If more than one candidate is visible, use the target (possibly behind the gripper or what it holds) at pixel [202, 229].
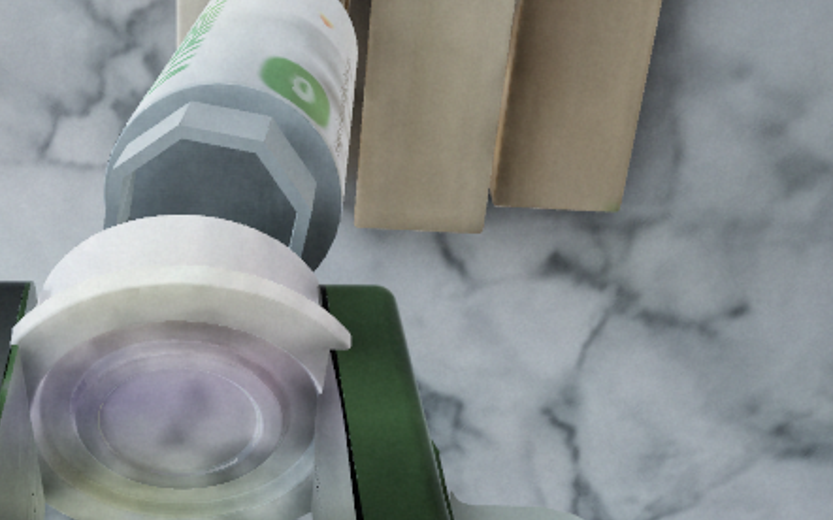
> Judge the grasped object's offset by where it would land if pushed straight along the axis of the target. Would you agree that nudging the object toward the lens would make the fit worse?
No
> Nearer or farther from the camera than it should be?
farther
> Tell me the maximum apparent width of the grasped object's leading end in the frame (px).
295 px
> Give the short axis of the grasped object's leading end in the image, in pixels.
215 px
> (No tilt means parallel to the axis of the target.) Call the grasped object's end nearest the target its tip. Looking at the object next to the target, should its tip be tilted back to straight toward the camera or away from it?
Its tip should be tilted back away from the camera.
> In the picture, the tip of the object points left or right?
left
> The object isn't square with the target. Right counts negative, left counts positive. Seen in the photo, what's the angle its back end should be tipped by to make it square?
12.3°
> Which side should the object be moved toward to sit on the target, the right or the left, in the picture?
left
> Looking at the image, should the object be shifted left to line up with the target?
Yes
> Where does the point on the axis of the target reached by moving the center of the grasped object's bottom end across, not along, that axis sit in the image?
[176, 299]
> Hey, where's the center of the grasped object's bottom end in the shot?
[181, 328]
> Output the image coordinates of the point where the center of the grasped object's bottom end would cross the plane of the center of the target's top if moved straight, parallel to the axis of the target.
[207, 255]
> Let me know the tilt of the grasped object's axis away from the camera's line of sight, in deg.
43.5°
